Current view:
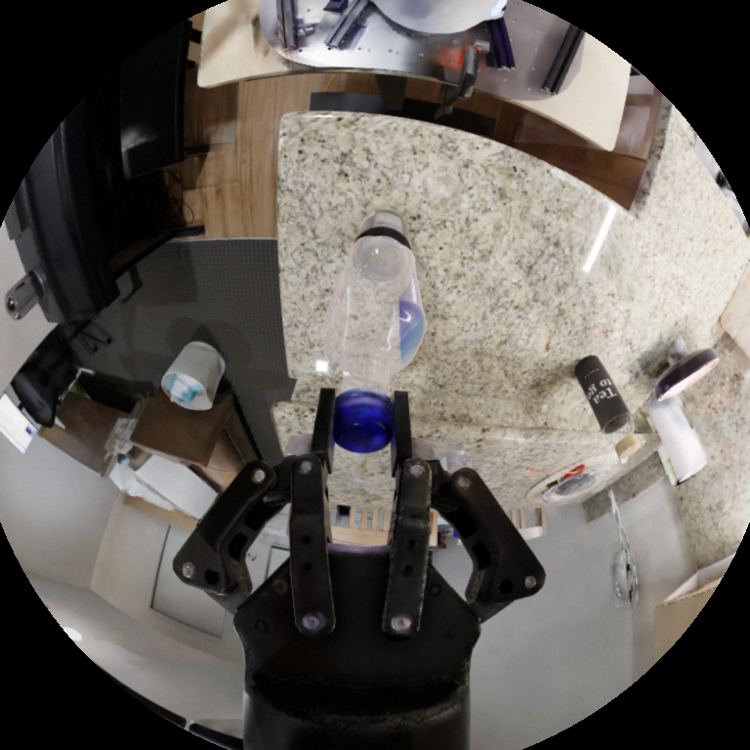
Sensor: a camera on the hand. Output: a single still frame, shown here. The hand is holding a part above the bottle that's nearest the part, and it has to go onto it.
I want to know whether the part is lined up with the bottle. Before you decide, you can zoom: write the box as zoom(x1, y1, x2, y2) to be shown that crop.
zoom(310, 340, 410, 440)
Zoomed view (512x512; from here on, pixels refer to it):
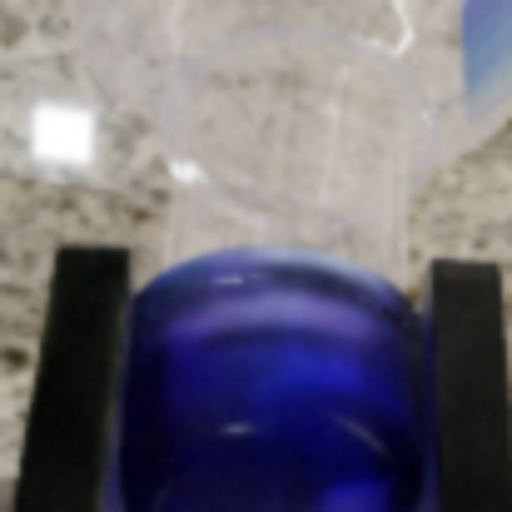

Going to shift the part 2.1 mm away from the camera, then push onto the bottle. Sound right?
No. That move goes the wrong way. Swing the part's tail end 3 degrees left, pivoting on its leading end. Shift the part 2.1 mm toward the camera. Then slide it straight on.
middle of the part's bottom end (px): (273, 344)
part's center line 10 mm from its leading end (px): (270, 426)
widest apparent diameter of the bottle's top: 247 px
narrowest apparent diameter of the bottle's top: 158 px
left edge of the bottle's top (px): (161, 263)
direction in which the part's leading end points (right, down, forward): [0.00, -0.71, 0.70]
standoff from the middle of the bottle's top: 7.2 mm
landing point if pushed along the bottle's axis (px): (278, 289)
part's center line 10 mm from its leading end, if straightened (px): (264, 426)
